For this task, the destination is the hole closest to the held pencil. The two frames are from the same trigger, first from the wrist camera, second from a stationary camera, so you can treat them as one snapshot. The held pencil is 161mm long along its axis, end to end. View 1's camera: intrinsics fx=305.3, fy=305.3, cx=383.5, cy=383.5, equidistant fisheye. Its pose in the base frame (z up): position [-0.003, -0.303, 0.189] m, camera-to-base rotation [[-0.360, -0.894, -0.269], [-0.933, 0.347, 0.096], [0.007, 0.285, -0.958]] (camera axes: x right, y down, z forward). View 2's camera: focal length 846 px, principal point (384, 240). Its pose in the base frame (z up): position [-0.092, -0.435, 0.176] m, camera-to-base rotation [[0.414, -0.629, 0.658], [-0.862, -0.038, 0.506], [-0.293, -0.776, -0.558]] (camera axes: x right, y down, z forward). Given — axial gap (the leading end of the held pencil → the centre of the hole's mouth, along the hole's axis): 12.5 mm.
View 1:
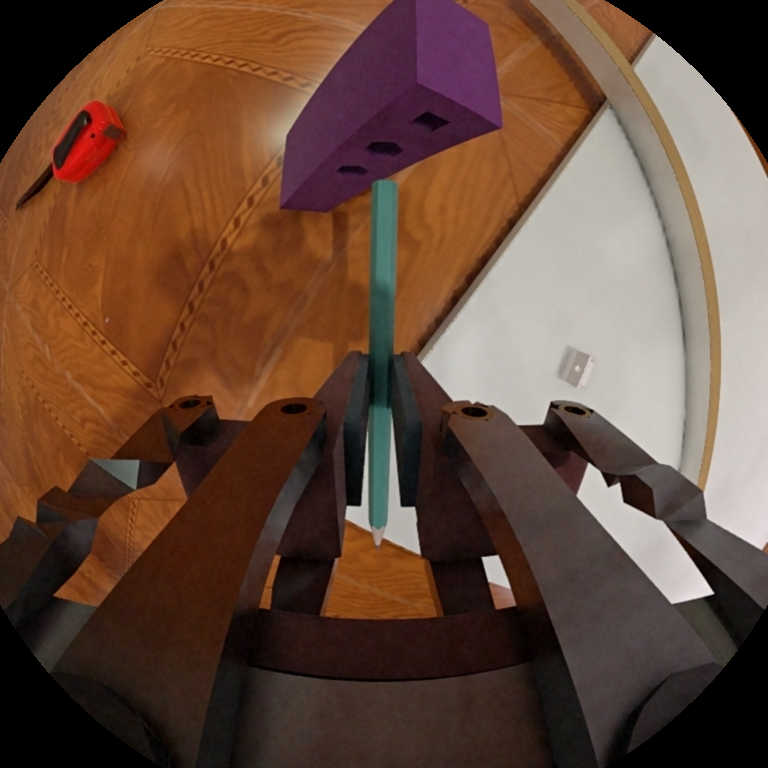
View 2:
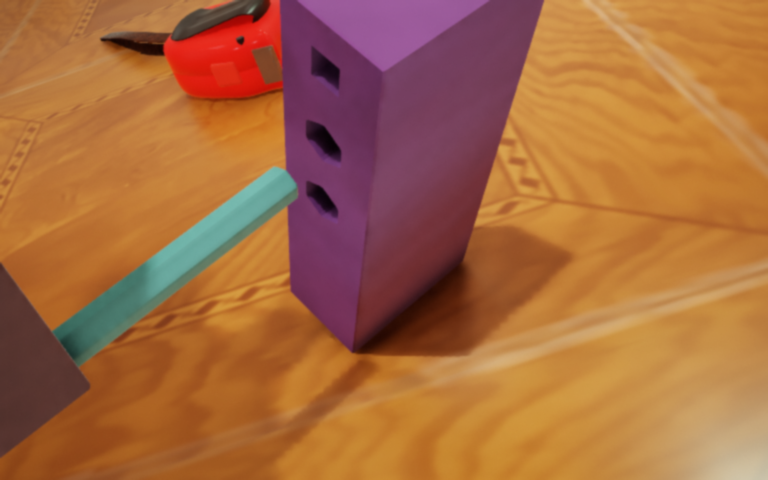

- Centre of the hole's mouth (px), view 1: (383, 149)
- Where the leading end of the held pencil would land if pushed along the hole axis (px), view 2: (328, 152)
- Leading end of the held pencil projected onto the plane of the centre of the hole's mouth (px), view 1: (386, 152)
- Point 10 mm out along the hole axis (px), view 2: (290, 166)
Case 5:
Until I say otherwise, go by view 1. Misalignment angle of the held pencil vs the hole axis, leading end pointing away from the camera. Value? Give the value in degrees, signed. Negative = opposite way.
-1.9
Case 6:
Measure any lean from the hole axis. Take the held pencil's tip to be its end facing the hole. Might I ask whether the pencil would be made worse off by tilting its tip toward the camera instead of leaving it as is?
Yes
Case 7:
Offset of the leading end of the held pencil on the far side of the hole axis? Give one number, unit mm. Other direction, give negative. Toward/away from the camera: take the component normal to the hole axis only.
+2
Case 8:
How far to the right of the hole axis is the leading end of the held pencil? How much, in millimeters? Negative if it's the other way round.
+1
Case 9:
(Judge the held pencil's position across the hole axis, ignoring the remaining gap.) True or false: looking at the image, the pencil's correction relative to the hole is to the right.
False
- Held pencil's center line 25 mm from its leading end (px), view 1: (383, 251)
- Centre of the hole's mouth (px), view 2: (323, 143)
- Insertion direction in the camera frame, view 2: [0.72, -0.56, 0.41]
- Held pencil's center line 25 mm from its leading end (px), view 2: (200, 247)
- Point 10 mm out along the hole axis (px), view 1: (382, 174)
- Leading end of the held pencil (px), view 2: (287, 181)
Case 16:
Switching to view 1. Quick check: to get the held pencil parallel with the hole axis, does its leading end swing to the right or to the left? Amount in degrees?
0.6° right
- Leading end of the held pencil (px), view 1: (385, 182)
